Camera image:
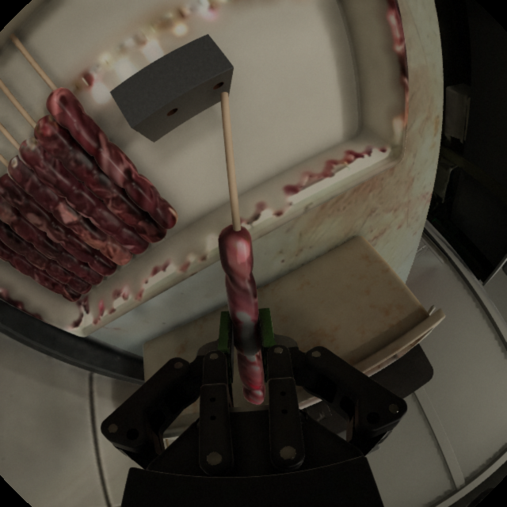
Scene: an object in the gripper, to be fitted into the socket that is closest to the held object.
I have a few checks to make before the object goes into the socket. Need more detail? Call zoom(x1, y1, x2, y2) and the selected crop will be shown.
zoom(190, 50, 290, 150)
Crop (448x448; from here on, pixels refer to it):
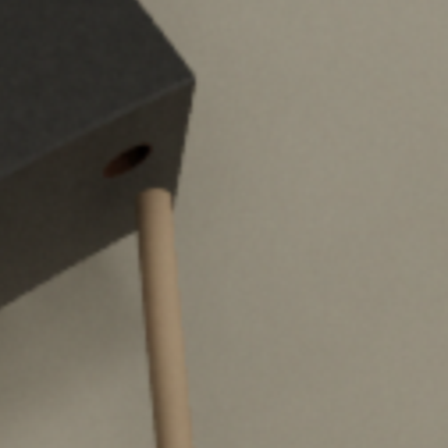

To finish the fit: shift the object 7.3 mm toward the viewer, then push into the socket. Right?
No. Swing the object's rear end 26 degrees to the right and 5 degrees away from the viewer, pivoting on its leading end. Then make that move, and guide it straight in.

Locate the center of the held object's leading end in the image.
(152, 193)

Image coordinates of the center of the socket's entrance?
(127, 160)

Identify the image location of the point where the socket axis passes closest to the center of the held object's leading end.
(139, 177)

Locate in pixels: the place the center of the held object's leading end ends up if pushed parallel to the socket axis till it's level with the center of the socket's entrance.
(141, 177)
